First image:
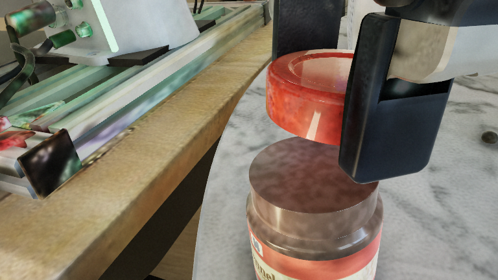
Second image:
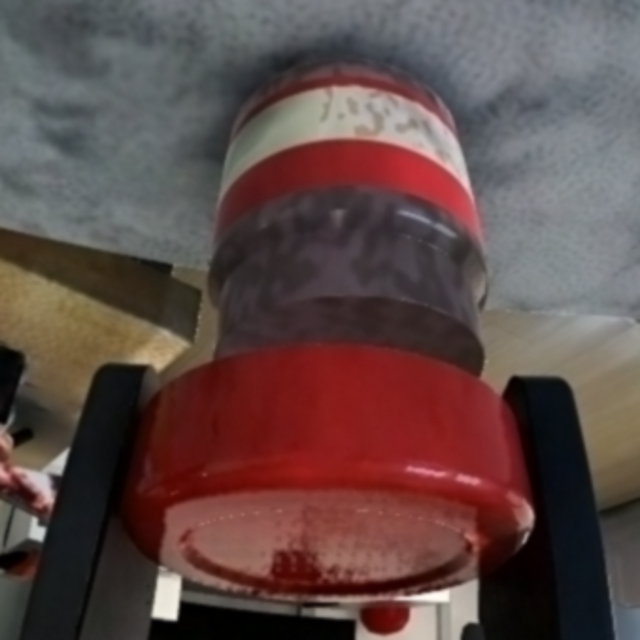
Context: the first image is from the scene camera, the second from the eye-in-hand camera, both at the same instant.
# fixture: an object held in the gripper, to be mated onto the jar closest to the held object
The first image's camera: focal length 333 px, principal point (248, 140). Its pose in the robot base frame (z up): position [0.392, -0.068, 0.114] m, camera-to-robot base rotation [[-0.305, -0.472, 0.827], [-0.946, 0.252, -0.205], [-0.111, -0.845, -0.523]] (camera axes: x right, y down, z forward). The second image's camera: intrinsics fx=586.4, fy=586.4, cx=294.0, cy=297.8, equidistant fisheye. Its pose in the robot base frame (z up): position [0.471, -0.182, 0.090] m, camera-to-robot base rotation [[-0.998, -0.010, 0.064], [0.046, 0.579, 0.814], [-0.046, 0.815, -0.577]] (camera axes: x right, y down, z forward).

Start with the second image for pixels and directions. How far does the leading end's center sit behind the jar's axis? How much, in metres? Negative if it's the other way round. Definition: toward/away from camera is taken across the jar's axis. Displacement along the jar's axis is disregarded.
-0.0106
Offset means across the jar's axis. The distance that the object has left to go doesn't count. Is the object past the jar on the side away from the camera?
No
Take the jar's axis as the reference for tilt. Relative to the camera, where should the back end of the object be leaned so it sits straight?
Away from the camera
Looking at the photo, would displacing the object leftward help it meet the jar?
No
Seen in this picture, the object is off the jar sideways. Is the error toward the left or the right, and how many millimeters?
Toward the left, 2.6 mm
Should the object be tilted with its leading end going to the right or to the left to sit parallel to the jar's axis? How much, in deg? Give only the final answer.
0 degrees
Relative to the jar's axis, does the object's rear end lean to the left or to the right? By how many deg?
0 degrees
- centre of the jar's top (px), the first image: (311, 167)
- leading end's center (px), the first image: (338, 109)
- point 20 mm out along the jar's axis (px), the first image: (310, 111)
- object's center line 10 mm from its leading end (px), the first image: (343, 77)
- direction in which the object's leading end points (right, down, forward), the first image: [0.00, 0.87, 0.50]
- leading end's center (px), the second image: (328, 456)
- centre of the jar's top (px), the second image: (349, 375)
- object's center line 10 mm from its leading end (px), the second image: (326, 537)
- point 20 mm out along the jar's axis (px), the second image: (348, 509)
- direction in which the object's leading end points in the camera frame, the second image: [0.05, -0.74, 0.67]
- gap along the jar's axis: 0.0164 m
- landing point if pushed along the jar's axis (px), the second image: (330, 337)
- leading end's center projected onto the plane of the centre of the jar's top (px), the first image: (337, 154)
